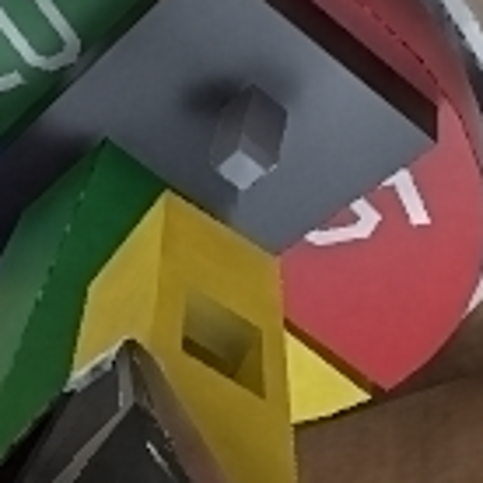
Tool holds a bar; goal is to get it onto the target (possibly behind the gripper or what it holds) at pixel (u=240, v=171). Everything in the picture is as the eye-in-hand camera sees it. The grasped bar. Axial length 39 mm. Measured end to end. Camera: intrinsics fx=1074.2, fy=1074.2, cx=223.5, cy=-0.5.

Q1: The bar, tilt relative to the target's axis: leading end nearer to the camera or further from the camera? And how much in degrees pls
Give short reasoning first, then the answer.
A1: Leading end at (184, 272)
10 mm back along its center line: (179, 334)
If it were straight, that would be at (161, 352)
The difference has a component of 18.3 px nearer to the camera
At about 6.95 px/mm, that's 18.3 / 6.95 = 2.6 mm
Its rear end leans asin(2.6 / 10) = 15° that way, so its leading end points further from the camera
So: Further, 15 degrees
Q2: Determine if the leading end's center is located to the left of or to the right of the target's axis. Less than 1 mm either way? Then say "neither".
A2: Left
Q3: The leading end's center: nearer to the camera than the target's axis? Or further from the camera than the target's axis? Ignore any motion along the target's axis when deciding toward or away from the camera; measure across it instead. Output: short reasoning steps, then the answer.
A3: Leading end at (184, 272), target at (240, 171)
Gap along the axis ≈ 23.8 mm
Pushed straight on, it lands at (225, 124)
Its miss has a component of 41.0 px nearer to the camera
Scale that way ≈ 6.21 px/mm
Offset = 41.0 / 6.21 = 6.6 mm
So: Nearer
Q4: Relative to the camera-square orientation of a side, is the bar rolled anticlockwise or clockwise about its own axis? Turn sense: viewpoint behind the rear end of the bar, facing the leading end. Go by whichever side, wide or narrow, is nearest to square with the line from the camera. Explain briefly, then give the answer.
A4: Across its leading end, its midline runs from (126, 237) to (239, 307)
Square to the camera, that would run from (115, 268) to (252, 277)
So it's rolled about 32° clockwise
So: Clockwise
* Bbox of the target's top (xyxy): [207, 145, 273, 196]
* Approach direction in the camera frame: [0.18, -0.53, 0.83]
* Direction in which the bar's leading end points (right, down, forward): [0.00, -0.33, 0.94]
